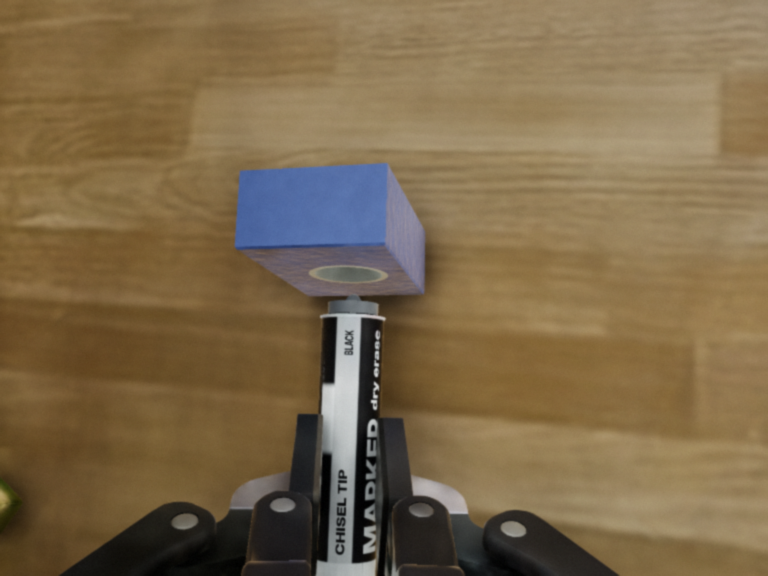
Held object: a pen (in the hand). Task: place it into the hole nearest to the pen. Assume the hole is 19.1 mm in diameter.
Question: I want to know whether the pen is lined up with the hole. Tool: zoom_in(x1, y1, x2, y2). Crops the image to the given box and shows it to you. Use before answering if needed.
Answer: zoom_in(210, 160, 570, 520)
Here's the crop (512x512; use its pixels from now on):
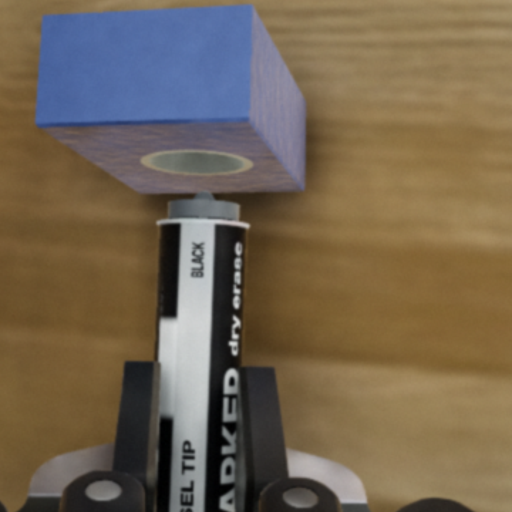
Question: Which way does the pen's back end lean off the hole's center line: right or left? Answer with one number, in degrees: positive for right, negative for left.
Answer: 0
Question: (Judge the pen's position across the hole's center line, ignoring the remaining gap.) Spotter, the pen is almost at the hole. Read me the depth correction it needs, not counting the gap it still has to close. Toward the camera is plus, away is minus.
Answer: -6.3 mm
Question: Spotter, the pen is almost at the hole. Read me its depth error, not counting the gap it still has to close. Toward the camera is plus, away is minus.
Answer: +6.3 mm
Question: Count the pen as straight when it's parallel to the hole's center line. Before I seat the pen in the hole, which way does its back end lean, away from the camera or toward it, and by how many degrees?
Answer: Away from the camera, by 4 degrees.
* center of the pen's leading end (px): (204, 190)
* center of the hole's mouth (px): (196, 163)
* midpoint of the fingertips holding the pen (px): (196, 414)
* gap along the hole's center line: 6.8 mm
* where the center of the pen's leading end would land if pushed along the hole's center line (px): (205, 156)
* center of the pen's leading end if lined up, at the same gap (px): (195, 196)
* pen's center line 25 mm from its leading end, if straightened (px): (199, 321)
